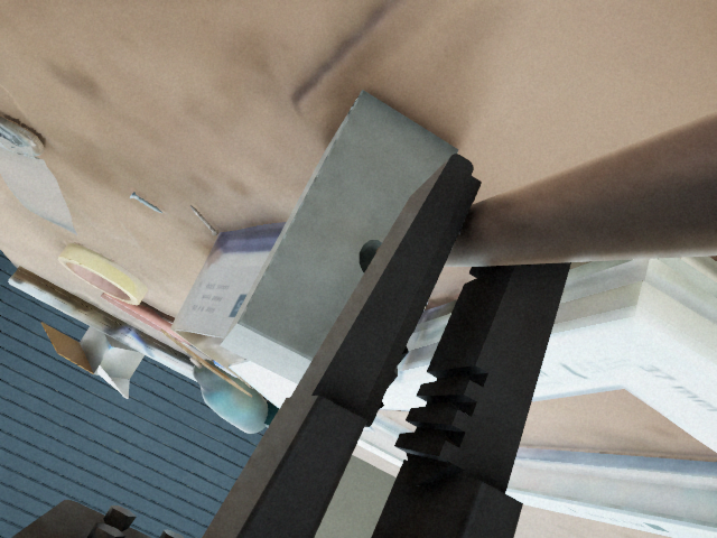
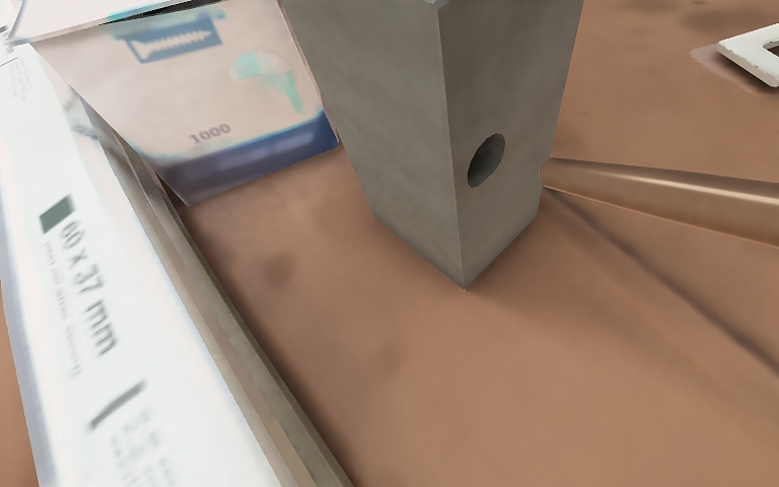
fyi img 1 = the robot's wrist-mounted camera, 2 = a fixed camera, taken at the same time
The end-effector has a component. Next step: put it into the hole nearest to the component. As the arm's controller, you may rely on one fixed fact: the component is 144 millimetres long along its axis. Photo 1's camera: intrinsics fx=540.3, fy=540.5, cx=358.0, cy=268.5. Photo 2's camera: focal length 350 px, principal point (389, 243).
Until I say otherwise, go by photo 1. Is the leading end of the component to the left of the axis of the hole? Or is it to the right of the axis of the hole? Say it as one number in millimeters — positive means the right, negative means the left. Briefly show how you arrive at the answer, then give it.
Leading end at (384, 254), hole at (377, 260)
Gap along the axis ≈ 12.4 mm
Pushed straight in, it lands at (369, 266)
Its miss has a component of 8.7 px to the left
Scale that way ≈ 3.06 px/mm
Offset = 8.7 / 3.06 = 2.8 mm
=> -2.8

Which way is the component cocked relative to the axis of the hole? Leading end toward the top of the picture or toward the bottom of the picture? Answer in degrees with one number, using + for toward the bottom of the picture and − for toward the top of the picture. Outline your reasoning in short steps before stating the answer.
Leading end at (384, 254)
50 mm back along its center line: (436, 243)
If it were straight, that would be at (478, 184)
The difference has a component of 60.7 px toward the bottom of the picture
At about 4.75 px/mm, that's 60.7 / 4.75 = 12.8 mm
Its back end leans asin(12.8 / 50) = 15° that way, so its leading end points toward the top of the picture
=> -15

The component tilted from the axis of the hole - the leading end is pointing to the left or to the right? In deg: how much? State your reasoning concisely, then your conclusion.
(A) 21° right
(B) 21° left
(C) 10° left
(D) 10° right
Leading end at (384, 254)
50 mm back along its center line: (436, 243)
If it were straight, that would be at (478, 184)
The difference has a component of 40.2 px to the left
At about 4.53 px/mm, that's 40.2 / 4.53 = 8.9 mm
Its back end leans asin(8.9 / 50) = 10° that way, so its leading end points to the right
=> D

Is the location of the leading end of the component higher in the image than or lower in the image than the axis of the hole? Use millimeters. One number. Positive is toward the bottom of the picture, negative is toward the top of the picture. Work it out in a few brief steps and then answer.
Leading end at (384, 254), hole at (377, 260)
Gap along the axis ≈ 12.4 mm
Pushed straight in, it lands at (369, 266)
Its miss has a component of 7.1 px toward the bottom of the picture
Scale that way ≈ 3.13 px/mm
Offset = 7.1 / 3.13 = 2.3 mm
=> 2.3
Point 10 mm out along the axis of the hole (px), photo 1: (390, 250)
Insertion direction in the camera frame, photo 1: [-0.33, 0.26, 0.91]
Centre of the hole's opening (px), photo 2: (486, 160)
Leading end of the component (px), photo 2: (542, 171)
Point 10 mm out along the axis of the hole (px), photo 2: (525, 181)
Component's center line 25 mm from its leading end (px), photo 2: (701, 200)
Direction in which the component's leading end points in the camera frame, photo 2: [-0.60, -0.32, 0.73]
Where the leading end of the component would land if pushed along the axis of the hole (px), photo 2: (492, 145)

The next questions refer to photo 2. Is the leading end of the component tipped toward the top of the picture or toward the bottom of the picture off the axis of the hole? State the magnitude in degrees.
Down, 14°

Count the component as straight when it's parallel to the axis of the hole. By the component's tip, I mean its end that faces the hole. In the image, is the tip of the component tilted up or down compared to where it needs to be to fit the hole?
down

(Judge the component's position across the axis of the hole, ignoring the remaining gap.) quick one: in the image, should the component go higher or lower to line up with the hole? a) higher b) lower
b
